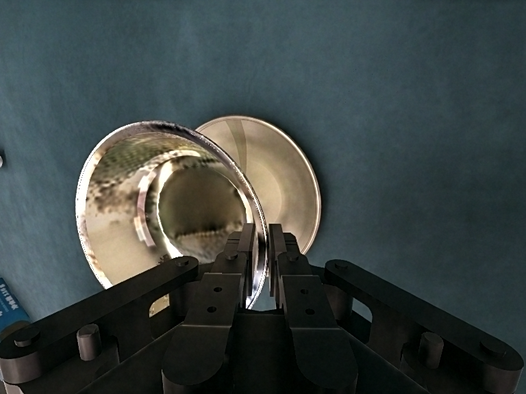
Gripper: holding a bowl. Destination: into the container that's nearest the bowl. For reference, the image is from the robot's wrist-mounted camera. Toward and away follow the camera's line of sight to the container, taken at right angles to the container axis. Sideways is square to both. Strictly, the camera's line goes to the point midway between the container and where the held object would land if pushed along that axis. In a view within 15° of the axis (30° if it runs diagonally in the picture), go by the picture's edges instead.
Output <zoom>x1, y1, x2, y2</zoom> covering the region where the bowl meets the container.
<zoom>110, 50, 430, 370</zoom>
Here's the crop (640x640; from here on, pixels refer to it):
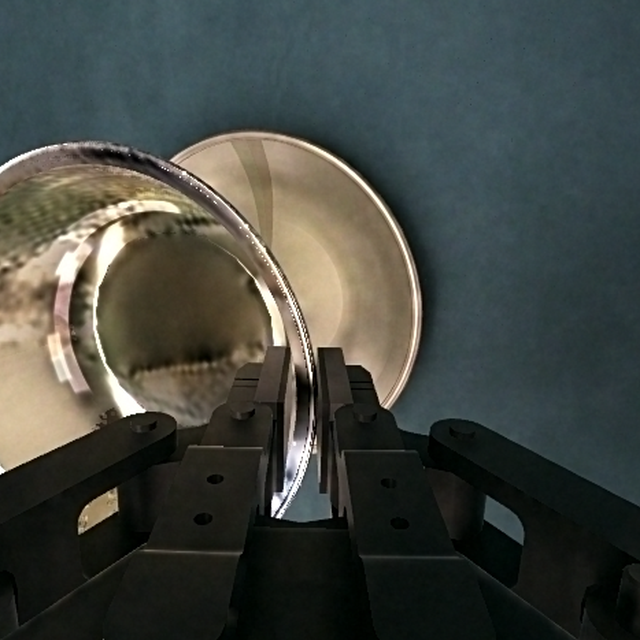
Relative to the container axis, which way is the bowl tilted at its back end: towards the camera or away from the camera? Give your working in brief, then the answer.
If it were straight, the bowl would be seen about 40° from end-on
It's seen about 35° from end-on
Its back end leans 40 - 35 = 5° towards the camera, so its leading end points away from the camera
Answer: Towards
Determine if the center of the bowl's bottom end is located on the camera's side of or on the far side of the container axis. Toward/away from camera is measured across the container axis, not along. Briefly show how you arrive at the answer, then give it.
Leading end at (181, 332), container at (254, 303)
Gap along the axis ≈ 36.9 mm
Pushed straight in, it lands at (234, 305)
Its miss has a component of 18.7 px away from the camera
Scale that way ≈ 2.06 px/mm
Offset = 18.7 / 2.06 = 9.1 mm
Answer: Far side
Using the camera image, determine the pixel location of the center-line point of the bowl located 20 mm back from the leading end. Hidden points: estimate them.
(149, 349)
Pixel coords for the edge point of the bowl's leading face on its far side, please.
(104, 372)
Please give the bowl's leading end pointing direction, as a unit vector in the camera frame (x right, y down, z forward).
[0.32, -0.21, 0.92]
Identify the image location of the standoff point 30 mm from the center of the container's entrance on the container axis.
(214, 324)
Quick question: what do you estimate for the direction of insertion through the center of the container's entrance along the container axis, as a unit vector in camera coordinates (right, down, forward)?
[0.39, -0.24, 0.89]
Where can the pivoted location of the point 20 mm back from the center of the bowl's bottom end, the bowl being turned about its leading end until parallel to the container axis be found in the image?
(145, 350)
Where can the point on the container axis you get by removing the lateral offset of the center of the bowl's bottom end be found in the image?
(203, 330)
